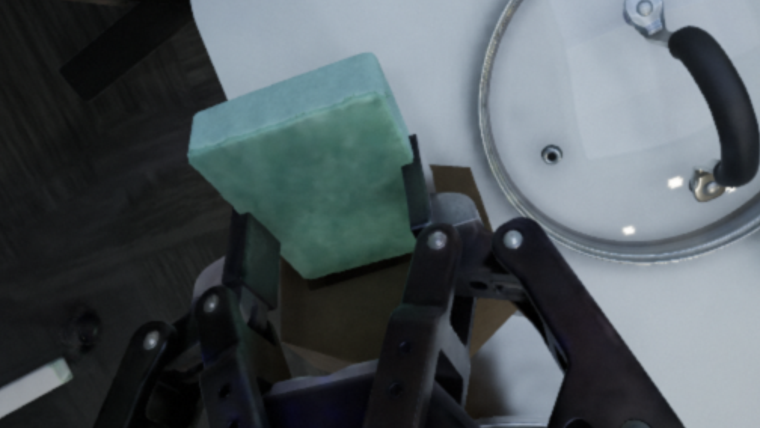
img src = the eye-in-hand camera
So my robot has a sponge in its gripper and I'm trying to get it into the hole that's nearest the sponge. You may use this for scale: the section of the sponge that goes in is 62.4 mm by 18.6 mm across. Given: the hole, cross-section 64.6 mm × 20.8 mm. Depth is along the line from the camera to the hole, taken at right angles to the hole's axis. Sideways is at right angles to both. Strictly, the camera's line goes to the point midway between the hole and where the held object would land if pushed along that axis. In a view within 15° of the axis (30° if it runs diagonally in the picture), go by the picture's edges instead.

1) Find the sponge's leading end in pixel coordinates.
x=375, y=246

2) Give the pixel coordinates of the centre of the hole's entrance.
x=379, y=249

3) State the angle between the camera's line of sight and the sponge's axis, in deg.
36.6°

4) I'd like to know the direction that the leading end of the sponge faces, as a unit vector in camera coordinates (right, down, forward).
[0.32, 0.59, 0.74]

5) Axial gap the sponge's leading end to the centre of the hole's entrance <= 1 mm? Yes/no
yes

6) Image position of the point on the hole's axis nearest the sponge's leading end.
x=378, y=247

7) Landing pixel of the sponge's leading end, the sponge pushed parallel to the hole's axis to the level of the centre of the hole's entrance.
x=376, y=247

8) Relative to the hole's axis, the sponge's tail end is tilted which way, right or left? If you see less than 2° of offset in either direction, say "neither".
neither

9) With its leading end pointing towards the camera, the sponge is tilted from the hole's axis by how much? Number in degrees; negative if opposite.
-1.6
